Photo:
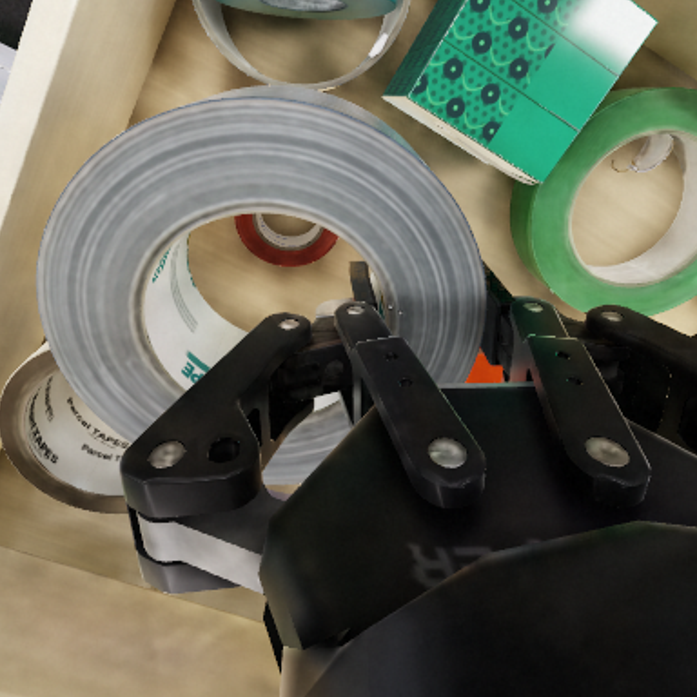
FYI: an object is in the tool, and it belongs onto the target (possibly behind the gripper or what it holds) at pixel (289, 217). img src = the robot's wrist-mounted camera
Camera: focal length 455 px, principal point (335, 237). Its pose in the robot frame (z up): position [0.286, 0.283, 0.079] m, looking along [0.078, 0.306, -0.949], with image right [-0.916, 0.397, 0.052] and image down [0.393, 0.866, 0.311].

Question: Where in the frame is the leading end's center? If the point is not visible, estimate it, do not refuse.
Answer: (280, 261)
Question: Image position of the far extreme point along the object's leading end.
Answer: (258, 393)
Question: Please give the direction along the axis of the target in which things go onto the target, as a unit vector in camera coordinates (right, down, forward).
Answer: [-0.05, -0.31, 0.95]
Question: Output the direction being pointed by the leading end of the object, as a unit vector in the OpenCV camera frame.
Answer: [-0.01, -0.38, 0.93]
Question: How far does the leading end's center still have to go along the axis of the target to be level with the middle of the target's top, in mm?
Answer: Unclear at this size: probably 18 to 41 mm. A closer look would help.
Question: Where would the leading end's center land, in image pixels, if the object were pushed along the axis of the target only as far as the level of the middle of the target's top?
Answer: (285, 233)
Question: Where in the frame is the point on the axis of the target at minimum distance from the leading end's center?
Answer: (285, 242)
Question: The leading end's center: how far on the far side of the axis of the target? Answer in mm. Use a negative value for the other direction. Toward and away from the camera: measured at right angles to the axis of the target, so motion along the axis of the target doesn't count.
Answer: +8.6
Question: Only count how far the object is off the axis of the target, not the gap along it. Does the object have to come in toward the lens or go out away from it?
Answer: in
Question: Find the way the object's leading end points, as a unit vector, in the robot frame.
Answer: [-0.07, -0.05, -1.00]
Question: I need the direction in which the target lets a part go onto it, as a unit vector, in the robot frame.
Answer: [0.00, 0.00, -1.00]
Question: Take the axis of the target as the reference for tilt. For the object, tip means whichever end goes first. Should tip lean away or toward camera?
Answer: away
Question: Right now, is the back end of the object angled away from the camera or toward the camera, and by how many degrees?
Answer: Away from the camera, 4 degrees
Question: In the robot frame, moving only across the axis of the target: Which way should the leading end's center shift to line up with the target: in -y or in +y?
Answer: -y
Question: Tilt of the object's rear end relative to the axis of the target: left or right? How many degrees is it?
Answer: 2° left
